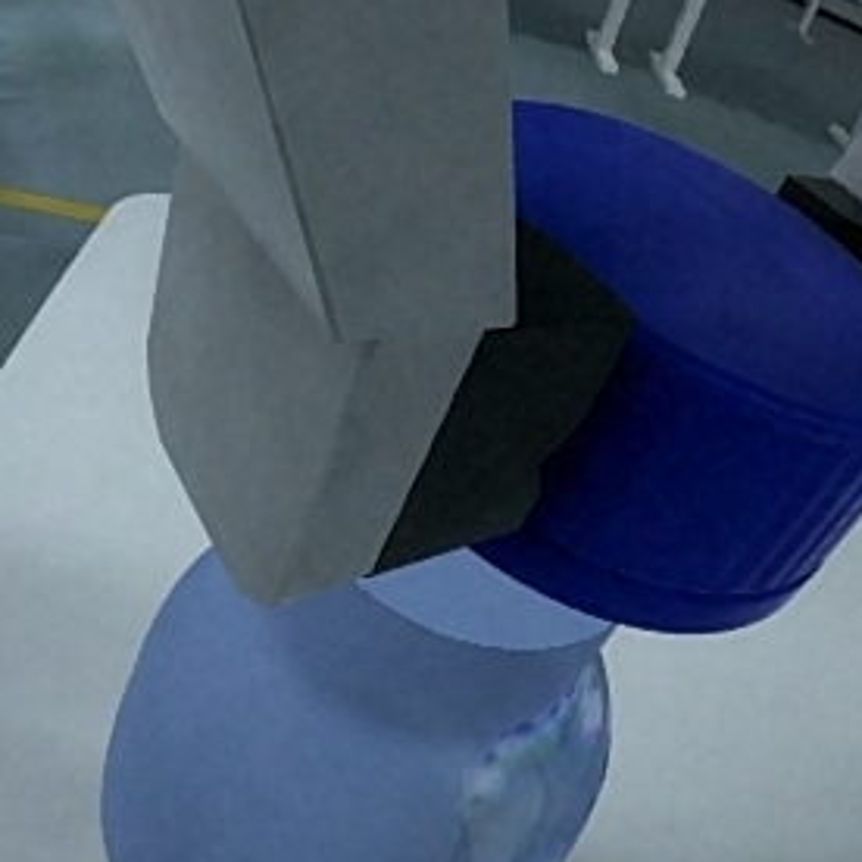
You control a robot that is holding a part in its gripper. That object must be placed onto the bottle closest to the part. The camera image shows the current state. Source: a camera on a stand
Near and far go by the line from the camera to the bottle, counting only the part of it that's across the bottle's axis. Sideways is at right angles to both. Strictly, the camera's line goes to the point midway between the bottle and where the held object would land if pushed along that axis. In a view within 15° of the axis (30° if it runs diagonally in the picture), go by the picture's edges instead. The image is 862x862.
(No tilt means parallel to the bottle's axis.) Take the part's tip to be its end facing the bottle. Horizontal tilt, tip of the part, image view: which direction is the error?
Left
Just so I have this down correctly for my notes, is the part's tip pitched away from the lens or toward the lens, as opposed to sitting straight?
Toward
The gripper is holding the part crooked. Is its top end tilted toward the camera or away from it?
away
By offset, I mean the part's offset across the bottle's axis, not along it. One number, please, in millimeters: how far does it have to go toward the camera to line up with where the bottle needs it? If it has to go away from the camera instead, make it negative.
-3.5 mm
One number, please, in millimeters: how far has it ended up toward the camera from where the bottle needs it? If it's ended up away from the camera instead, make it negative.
+3.5 mm
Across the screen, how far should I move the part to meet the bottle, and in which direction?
5.8 mm to the left
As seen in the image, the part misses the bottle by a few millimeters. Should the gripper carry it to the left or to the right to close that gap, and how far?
To the left, 5.8 mm
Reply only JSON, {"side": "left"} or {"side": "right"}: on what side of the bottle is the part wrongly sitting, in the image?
{"side": "right"}
